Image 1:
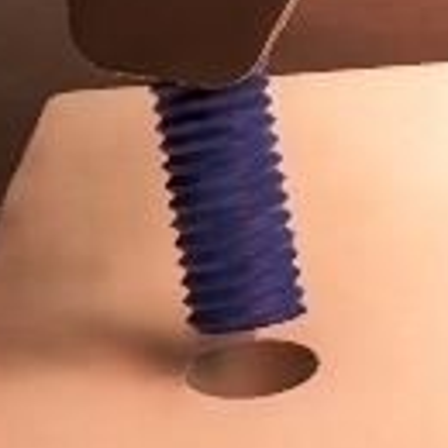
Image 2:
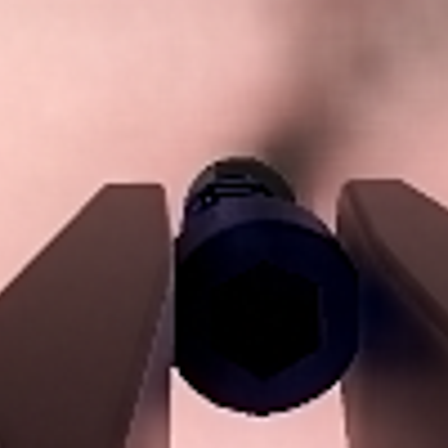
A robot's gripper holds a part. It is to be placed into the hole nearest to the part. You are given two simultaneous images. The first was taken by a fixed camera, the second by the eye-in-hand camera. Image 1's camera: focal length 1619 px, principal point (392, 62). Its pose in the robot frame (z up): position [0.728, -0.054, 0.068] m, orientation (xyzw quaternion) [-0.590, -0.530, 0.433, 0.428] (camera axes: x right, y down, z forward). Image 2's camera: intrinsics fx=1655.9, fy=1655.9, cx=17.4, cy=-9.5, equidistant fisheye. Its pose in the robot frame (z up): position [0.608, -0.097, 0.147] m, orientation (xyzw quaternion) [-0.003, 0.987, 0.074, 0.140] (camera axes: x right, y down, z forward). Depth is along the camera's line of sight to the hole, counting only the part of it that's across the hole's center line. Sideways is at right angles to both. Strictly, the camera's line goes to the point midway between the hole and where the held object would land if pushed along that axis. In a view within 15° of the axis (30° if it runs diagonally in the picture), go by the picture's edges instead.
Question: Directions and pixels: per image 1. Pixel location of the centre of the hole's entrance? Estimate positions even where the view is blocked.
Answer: (251, 366)

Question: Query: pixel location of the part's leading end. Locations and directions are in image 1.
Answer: (248, 320)

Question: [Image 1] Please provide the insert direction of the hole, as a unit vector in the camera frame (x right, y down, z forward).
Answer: [0.06, 0.96, 0.26]

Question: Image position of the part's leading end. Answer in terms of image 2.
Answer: (232, 226)

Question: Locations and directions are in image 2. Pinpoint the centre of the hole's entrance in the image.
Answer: (240, 213)

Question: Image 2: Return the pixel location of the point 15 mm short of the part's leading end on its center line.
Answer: (247, 269)

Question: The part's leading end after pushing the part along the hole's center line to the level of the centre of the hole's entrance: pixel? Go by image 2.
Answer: (238, 213)

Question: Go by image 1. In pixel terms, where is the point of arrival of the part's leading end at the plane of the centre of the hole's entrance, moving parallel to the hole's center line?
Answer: (252, 366)

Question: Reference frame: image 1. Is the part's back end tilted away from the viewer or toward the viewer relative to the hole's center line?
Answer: Away

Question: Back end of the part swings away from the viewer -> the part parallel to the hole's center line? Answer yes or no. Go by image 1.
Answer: No

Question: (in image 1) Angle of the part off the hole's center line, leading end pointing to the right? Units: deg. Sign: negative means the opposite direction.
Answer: 4

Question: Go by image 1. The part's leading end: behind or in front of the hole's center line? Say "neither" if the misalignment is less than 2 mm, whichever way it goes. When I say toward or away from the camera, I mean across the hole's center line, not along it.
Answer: neither
